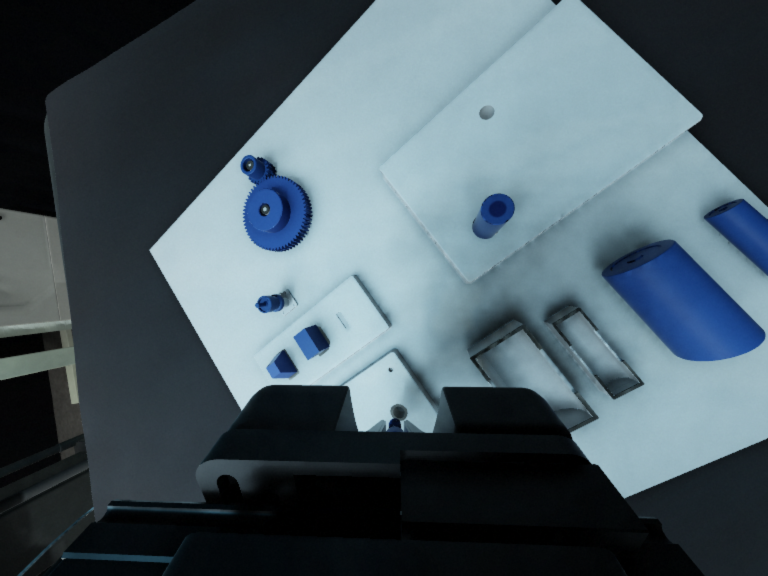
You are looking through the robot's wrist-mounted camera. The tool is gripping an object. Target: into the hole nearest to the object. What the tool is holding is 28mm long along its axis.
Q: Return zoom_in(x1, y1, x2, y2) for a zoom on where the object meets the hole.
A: zoom_in(350, 360, 450, 460)
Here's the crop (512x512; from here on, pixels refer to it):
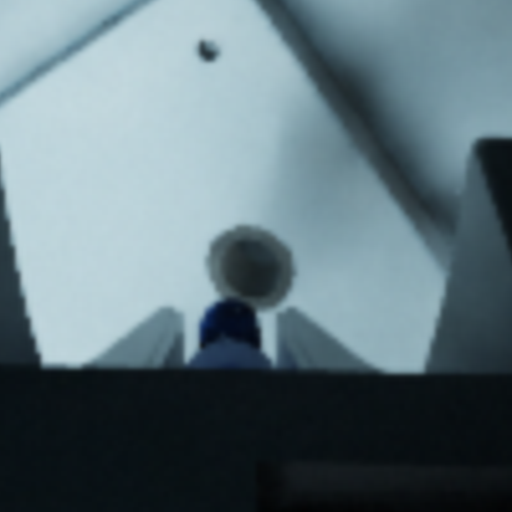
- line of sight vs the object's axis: 20°
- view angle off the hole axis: 30°
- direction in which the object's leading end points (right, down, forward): [0.05, 0.17, 0.98]
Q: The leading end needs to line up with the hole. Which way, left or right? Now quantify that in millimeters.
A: left, 0.2 mm
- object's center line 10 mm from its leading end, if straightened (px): (213, 375)
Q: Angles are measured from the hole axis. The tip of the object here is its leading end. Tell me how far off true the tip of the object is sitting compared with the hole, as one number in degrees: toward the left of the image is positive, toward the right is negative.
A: 7°
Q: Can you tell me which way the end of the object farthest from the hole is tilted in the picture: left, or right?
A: Right
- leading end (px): (229, 330)
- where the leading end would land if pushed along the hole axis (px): (250, 270)
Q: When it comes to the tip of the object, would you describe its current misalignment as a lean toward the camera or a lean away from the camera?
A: Away
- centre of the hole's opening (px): (250, 268)
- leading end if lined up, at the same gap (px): (229, 327)
